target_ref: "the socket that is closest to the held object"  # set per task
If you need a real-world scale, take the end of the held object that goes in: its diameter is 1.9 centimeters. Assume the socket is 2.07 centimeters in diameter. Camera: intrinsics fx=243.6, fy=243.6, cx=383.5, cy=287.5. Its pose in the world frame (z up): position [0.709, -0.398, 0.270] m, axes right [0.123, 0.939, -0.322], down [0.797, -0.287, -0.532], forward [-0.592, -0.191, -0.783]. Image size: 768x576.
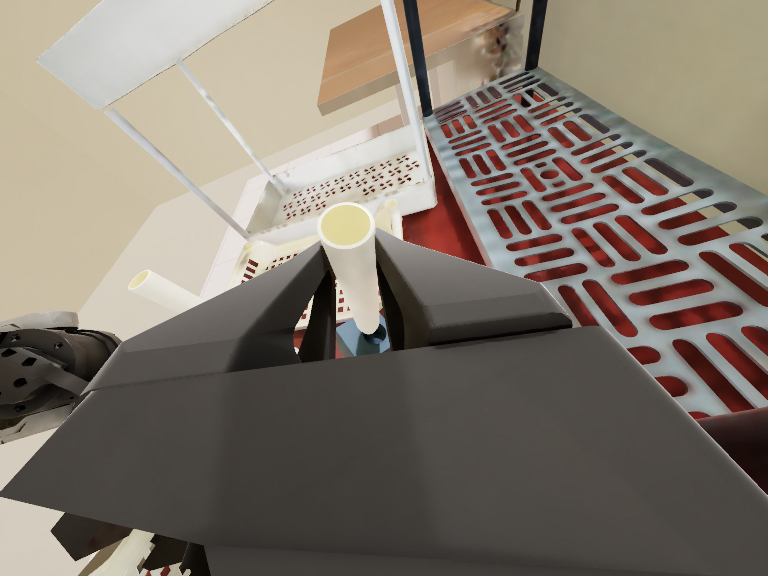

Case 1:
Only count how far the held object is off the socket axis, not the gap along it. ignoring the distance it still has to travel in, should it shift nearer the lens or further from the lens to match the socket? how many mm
nearer the lens, 4.3 mm

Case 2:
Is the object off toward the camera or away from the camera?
away from the camera

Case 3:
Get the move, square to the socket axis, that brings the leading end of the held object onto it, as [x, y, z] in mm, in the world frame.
[5.2, 4.5, -1.9]

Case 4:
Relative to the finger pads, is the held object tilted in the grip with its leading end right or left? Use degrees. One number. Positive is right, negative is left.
0

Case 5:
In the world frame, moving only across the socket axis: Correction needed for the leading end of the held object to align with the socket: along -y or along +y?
+y

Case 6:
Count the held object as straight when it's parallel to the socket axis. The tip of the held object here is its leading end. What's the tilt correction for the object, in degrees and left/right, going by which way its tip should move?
4° left

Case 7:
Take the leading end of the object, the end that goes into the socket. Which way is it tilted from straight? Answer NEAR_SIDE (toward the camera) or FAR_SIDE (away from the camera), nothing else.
FAR_SIDE

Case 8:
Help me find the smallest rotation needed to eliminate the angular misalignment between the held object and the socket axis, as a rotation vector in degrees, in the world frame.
[-6, -13, 5]

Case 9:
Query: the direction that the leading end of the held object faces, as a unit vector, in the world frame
[-0.24, -0.29, -0.93]
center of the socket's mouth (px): x=374, y=332
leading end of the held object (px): x=368, y=325
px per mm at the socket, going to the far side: 1.0
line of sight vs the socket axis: 27 degrees
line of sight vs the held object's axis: 14 degrees
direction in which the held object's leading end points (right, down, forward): [0.00, 0.39, 0.92]
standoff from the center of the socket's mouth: 0.0041 m
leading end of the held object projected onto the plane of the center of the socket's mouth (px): x=368, y=328
